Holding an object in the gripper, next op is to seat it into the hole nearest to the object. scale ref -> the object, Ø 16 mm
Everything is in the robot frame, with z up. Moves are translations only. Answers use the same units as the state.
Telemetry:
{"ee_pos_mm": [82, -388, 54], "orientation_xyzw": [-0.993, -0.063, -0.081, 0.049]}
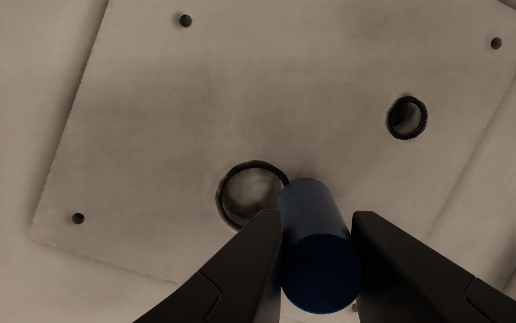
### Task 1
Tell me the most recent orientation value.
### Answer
[-0.993, -0.063, -0.081, 0.049]
